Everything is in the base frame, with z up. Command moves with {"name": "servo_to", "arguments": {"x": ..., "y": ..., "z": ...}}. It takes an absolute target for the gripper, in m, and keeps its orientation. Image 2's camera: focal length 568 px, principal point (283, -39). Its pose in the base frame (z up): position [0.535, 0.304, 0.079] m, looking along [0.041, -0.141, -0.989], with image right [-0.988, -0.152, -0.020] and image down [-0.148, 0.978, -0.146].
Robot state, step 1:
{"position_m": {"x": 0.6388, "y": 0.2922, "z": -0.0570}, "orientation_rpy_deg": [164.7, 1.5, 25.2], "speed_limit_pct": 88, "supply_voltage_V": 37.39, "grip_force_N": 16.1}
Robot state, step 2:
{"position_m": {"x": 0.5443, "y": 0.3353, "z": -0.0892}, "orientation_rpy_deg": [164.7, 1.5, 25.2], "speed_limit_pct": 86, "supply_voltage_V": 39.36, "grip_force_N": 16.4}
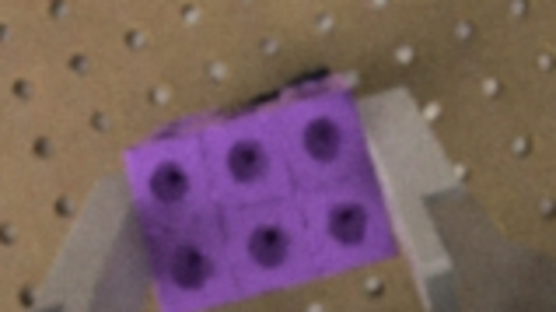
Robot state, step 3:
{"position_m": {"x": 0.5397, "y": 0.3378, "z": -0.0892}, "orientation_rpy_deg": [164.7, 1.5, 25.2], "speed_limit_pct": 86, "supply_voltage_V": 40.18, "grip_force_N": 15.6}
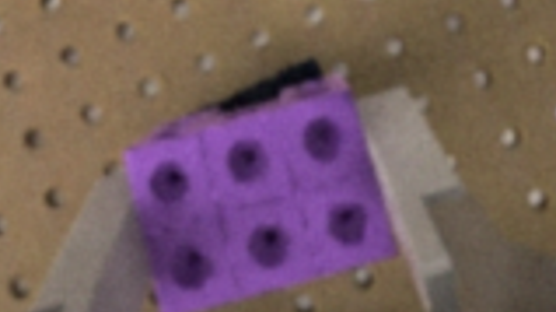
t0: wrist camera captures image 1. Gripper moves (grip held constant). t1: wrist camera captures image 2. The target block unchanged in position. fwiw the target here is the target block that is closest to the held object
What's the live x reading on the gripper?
0.5397 m
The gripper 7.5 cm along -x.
{"name": "servo_to", "arguments": {"x": 0.4647, "y": 0.3378, "z": -0.0892}}
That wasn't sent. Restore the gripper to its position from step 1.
{"name": "servo_to", "arguments": {"x": 0.6388, "y": 0.2922, "z": -0.0570}}
